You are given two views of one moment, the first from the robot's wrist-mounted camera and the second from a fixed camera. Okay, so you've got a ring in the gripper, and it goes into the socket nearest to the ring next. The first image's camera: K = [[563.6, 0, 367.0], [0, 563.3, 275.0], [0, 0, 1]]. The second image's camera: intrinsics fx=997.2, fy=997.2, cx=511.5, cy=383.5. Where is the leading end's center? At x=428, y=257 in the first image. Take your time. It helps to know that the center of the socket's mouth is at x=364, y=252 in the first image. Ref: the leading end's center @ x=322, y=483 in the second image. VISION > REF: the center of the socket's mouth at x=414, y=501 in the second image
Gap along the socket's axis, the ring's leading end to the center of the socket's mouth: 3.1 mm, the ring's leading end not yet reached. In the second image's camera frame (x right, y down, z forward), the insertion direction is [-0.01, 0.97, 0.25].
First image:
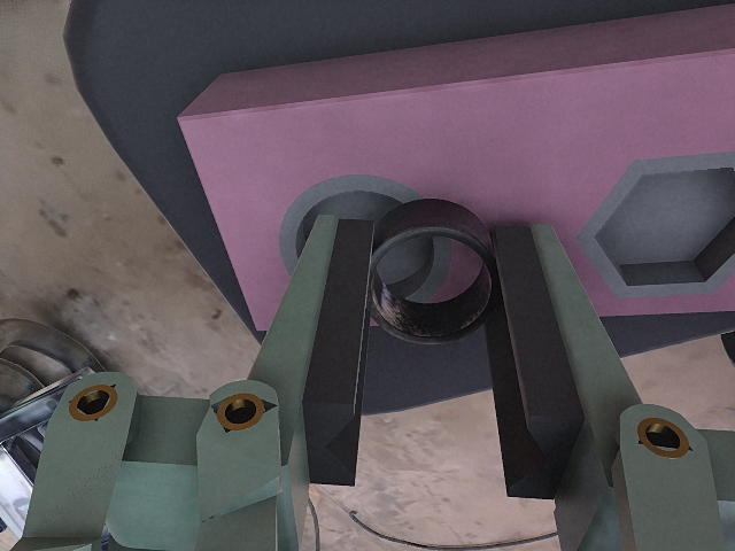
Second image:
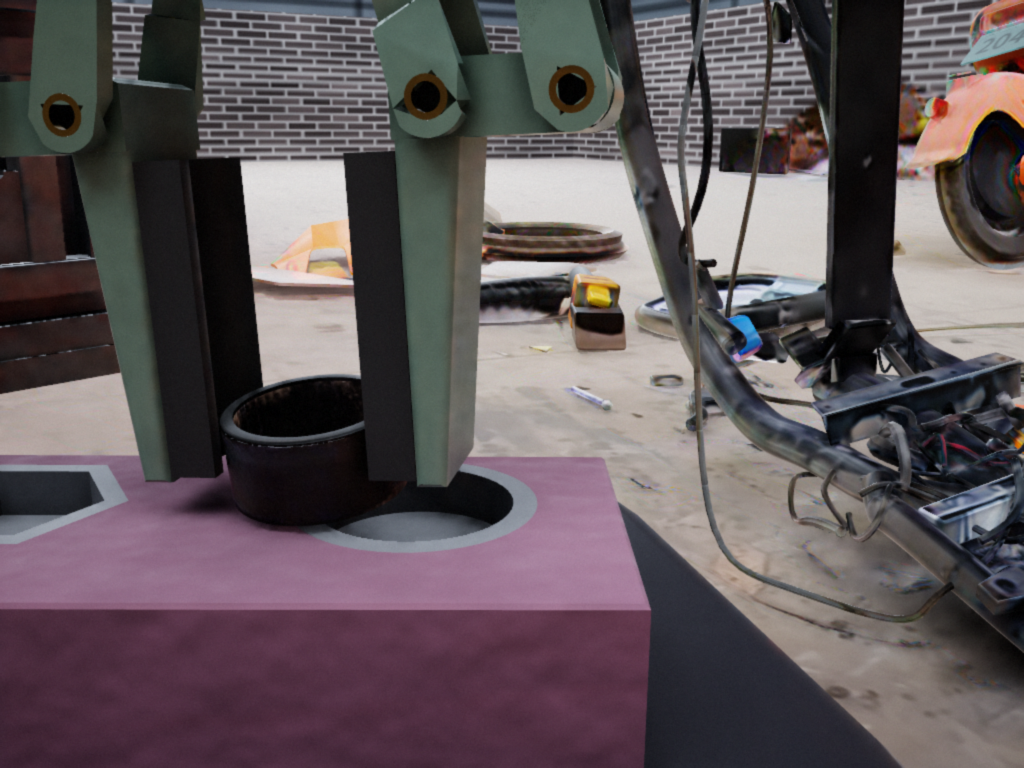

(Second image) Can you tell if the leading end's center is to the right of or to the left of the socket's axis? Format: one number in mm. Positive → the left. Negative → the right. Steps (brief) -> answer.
Leading end at x=322, y=483, socket at x=414, y=501
Gap along the axis ≈ 3.1 mm
Pushed straight in, it lands at x=323, y=500
Its miss has a component of 91.3 px to the left
Scale that way ≈ 5.93 px/mm
Offset = 91.3 / 5.93 = 15.4 mm
So: 15.4
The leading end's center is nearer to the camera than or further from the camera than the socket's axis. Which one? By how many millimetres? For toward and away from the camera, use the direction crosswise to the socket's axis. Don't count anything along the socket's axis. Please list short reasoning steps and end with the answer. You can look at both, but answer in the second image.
The second image: leading end at x=322, y=483, socket at x=414, y=501
The first image: leading end at x=428, y=257, socket at x=364, y=252
Let g be the gap along the axis, d the offset away from the second image's camera, and s the offset to the right in the second image
s ≈ -15.4 mm
In the second image it looks 3.6 mm out along the axis: 0.93 g + 0.36 d + 0.02 s = 3.6
In the first image it looks -2.1 mm out along the axis: 0.58 g + 0.72 d + 0.38 s = -2.1
Solving: g = 3.2 mm, d = 2.7 mm
So: 2.7 mm further
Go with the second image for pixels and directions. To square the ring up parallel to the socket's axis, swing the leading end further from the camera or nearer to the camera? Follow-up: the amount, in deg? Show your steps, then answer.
If it were straight, the ring would be seen about 70° from end-on
It's seen about 64° from end-on
Its rear end leans 70 - 64 = 6° nearer to the camera, so its leading end points further from the camera
So: 6° nearer
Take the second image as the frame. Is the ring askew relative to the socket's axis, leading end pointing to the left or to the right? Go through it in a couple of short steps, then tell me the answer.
Leading end at x=322, y=483
10 mm back along its center line: x=314, y=429
If it were straight, that would be at x=320, y=426
The difference has a component of 5.6 px to the left
At about 6.11 px/mm, that's 5.6 / 6.11 = 0.9 mm
Its rear end leans asin(0.9 / 10) = 5° that way, so its leading end points to the right
So: right
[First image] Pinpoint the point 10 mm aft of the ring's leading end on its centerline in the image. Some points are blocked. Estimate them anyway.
x=429, y=279
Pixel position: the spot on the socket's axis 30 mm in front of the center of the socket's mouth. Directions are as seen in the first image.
x=345, y=338
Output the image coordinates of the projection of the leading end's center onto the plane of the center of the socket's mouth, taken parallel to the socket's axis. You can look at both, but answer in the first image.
x=429, y=250
